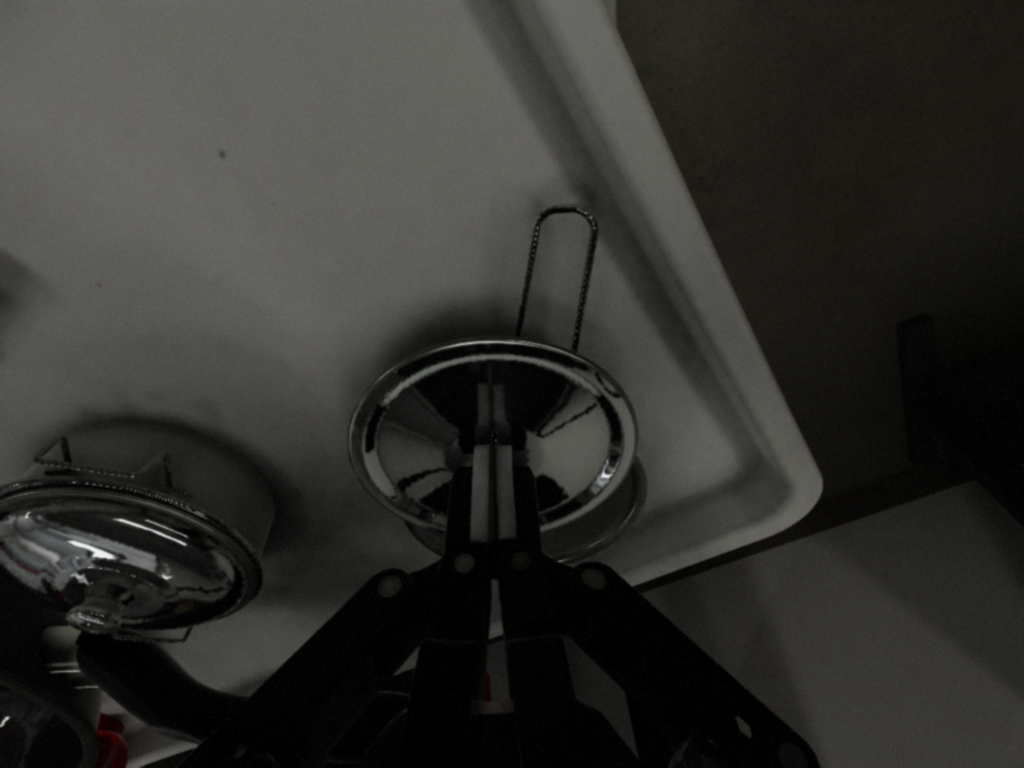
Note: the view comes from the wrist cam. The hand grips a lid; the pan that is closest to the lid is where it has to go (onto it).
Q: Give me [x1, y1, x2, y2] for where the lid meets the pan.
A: [230, 10, 830, 610]
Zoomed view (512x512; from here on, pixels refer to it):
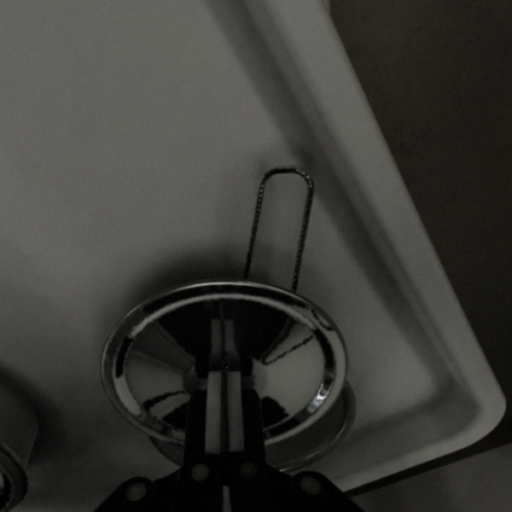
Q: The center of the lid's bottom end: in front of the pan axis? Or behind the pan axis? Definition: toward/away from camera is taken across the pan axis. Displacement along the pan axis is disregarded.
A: in front
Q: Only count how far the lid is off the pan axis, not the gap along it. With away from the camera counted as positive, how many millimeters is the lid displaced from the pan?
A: -35.2 mm
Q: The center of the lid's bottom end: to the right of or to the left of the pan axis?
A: left
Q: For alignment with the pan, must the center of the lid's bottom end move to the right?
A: yes
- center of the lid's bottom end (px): (225, 376)
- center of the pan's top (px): (251, 423)
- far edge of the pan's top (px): (253, 480)
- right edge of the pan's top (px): (356, 417)
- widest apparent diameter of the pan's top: 213 px
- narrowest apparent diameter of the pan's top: 133 px
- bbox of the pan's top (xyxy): [143, 347, 356, 480]
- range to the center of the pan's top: 20.1 cm
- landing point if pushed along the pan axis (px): (225, 373)
